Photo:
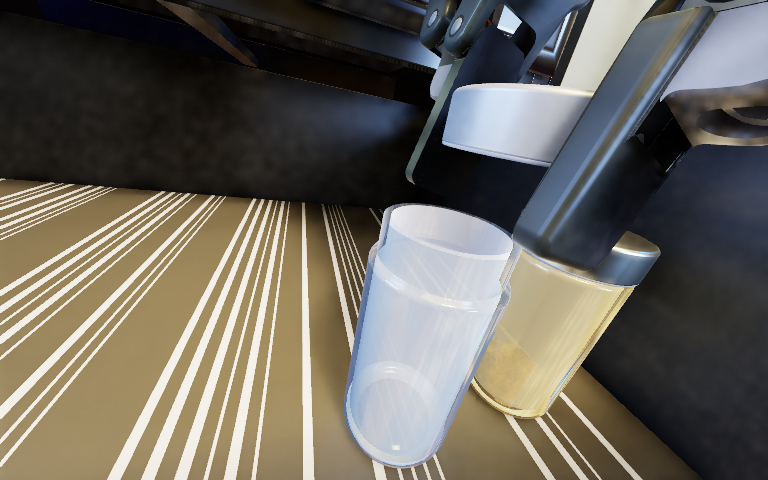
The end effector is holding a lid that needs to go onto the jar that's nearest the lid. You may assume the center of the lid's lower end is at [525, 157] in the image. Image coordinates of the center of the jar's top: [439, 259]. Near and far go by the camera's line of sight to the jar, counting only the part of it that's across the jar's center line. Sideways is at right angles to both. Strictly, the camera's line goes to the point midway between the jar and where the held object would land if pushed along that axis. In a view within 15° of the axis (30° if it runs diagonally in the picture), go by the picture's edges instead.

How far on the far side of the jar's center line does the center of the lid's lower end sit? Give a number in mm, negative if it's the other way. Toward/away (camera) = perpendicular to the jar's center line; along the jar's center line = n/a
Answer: 7

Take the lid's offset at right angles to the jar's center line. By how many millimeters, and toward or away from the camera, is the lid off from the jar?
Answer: 7 mm away from the camera.

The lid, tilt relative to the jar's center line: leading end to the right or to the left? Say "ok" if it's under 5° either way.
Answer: ok

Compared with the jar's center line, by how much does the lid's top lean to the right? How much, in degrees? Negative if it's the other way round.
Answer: -1
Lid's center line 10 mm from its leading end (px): [540, 116]
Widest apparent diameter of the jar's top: 144 px
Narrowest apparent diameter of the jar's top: 62 px
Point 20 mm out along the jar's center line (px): [459, 196]
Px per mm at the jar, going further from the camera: 1.4
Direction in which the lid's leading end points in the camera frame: [-0.15, 0.90, 0.42]
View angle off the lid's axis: 88°
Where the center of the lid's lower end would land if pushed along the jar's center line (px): [483, 264]
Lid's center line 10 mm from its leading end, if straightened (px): [541, 116]
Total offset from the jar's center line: 15 mm
